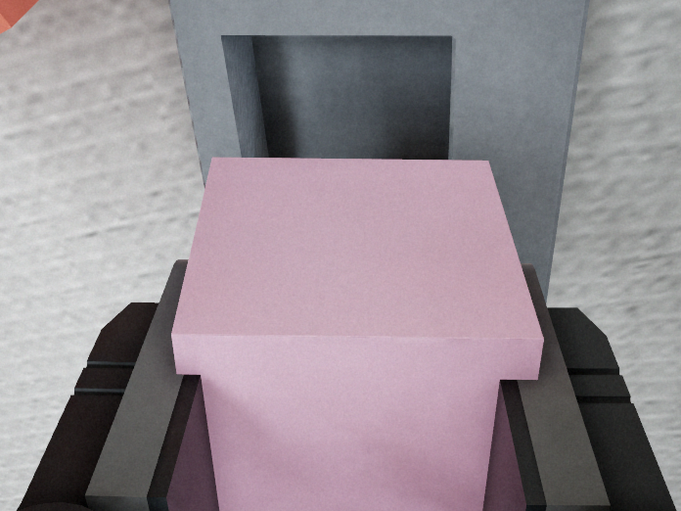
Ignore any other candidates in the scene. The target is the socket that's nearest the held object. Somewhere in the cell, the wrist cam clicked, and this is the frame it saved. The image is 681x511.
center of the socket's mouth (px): (343, 138)
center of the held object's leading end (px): (353, 273)
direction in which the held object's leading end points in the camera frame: [0.02, -0.56, 0.83]
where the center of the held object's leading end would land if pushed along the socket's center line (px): (368, 141)
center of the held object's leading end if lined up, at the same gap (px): (322, 268)

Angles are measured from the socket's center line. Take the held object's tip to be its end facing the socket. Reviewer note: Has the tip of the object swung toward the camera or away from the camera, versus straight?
The tip has swung 6° away from the camera.

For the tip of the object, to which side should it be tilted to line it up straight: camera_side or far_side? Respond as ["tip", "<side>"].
["tip", "camera_side"]

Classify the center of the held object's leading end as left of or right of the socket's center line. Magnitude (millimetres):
right, 4 mm

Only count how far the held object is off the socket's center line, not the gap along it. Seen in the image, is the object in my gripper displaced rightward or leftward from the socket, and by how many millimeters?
Rightward, 4 mm

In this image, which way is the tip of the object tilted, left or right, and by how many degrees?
Left, 3 degrees

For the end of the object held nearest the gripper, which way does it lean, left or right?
right

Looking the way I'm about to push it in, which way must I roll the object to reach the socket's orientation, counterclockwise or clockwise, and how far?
Counterclockwise, 2°.

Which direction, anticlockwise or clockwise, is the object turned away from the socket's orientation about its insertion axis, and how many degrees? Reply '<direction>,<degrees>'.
clockwise,2
